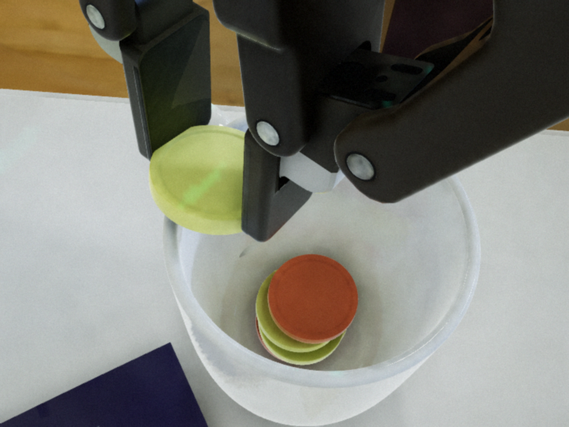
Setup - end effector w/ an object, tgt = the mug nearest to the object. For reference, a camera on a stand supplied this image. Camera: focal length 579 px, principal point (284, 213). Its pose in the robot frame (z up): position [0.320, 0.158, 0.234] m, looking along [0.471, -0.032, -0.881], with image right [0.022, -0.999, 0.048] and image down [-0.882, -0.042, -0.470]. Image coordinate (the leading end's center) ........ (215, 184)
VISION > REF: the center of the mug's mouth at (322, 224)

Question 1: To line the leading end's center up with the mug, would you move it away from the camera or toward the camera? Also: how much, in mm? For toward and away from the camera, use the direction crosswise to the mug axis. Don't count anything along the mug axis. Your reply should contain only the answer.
7 mm toward
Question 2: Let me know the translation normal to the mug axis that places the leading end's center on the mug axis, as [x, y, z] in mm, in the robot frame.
[-7.2, -28.0, 0.0]
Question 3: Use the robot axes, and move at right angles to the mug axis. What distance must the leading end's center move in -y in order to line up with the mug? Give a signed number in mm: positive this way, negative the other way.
28
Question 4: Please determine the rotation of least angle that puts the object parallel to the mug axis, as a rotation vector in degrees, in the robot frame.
[-8, -12, 0]
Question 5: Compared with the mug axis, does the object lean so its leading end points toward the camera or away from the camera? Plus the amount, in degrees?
12.3° toward
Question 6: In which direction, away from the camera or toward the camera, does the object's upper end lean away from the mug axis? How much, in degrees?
12.3° away
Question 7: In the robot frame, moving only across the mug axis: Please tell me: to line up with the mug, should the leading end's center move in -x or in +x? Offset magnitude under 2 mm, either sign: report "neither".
-x
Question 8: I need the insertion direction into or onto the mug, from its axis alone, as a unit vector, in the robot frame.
[0.00, 0.00, -1.00]
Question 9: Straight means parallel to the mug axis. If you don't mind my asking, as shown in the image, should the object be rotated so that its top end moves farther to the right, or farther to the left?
Its top end should move 7.4° farther to the left.
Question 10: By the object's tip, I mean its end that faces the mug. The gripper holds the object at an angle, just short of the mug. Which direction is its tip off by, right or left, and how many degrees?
Left, 7.4 degrees
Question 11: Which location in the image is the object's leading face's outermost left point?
(149, 175)
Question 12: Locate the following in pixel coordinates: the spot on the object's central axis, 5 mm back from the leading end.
(216, 171)
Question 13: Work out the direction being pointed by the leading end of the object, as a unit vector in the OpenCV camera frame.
[-0.18, 0.63, 0.75]
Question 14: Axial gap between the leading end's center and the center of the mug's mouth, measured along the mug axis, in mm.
6 mm
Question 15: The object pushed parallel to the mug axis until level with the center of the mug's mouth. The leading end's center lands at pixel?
(216, 195)
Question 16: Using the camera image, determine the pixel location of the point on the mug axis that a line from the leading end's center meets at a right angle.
(325, 214)
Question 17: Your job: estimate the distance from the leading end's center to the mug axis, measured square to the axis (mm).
29
